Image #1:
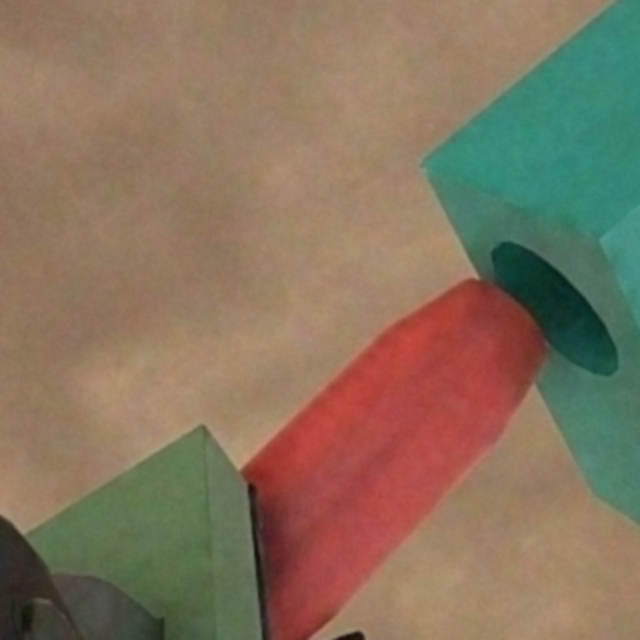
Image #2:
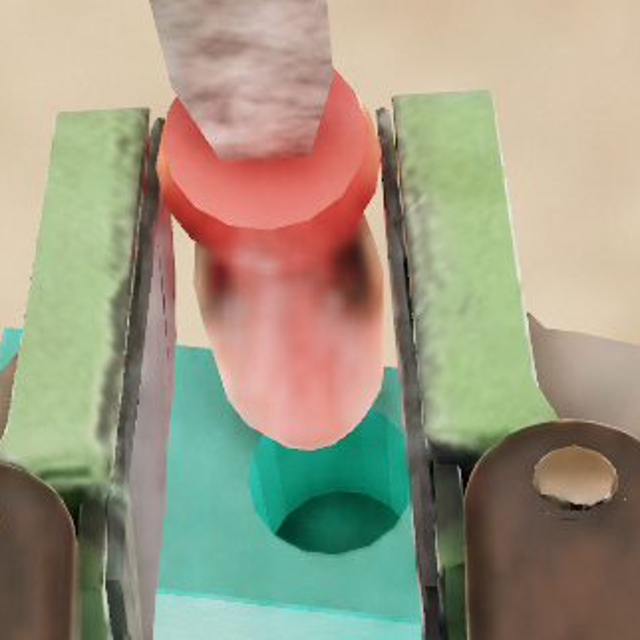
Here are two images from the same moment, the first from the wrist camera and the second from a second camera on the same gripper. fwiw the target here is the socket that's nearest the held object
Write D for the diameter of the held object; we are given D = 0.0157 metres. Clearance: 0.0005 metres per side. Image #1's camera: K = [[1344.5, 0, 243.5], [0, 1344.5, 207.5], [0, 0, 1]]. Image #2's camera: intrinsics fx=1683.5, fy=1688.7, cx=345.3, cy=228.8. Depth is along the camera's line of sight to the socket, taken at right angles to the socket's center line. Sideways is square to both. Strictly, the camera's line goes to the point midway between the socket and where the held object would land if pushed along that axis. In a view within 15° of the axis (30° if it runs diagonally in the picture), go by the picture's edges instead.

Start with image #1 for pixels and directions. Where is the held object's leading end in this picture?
(501, 322)
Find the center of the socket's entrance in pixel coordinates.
(552, 308)
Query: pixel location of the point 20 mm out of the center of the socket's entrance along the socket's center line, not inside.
(402, 441)
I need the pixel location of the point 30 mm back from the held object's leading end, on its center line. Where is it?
(303, 526)
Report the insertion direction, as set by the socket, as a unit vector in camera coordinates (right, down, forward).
[0.76, -0.61, 0.22]
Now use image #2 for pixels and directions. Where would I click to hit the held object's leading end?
(307, 393)
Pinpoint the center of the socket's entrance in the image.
(331, 474)
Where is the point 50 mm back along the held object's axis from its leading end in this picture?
(274, 203)
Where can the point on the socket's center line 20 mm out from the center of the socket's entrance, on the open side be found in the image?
(320, 387)
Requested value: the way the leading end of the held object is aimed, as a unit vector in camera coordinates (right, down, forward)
[0.03, 0.37, 0.93]
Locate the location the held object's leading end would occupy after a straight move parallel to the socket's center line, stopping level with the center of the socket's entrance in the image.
(309, 402)
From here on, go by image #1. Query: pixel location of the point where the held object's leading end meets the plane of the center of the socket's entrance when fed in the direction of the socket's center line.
(516, 308)
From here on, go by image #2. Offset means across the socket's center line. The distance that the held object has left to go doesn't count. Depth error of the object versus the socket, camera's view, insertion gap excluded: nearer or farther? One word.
farther
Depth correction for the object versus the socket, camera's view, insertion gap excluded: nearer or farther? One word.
nearer
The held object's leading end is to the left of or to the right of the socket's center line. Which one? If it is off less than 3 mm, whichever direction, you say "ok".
ok
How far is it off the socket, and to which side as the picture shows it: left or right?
1.3 mm to the left
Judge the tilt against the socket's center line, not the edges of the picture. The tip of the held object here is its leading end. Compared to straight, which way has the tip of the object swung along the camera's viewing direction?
Away from the camera
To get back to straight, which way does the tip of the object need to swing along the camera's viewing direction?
Toward the camera
